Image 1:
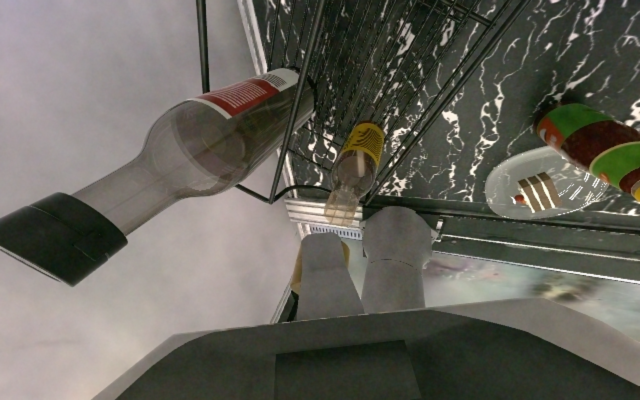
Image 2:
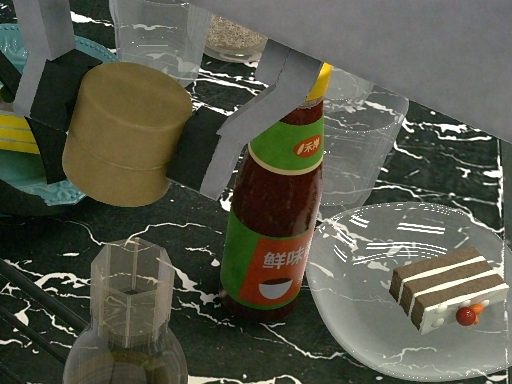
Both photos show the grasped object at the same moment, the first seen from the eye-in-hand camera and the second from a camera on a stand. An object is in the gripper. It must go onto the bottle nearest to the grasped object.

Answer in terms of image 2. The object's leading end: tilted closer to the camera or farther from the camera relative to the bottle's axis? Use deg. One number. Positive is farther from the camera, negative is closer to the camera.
-5

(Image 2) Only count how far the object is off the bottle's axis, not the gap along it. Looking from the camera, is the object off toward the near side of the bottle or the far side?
Far side

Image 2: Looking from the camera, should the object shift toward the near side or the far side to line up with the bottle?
Near side

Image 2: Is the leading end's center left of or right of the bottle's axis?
left

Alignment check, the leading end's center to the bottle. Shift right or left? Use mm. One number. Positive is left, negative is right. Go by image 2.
-6

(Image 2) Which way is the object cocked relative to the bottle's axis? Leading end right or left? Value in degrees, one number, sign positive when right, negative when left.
-10

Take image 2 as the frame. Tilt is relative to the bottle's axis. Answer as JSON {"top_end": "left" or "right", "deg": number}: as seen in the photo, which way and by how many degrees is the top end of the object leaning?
{"top_end": "right", "deg": 10}
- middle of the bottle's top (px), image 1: [338, 215]
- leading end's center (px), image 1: [325, 247]
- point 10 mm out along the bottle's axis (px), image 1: [334, 225]
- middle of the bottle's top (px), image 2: [133, 267]
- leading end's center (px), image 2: [116, 171]
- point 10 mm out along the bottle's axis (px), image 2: [134, 243]
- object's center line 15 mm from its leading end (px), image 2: [128, 127]
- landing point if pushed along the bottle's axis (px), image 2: [112, 259]
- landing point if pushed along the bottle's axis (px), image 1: [339, 209]
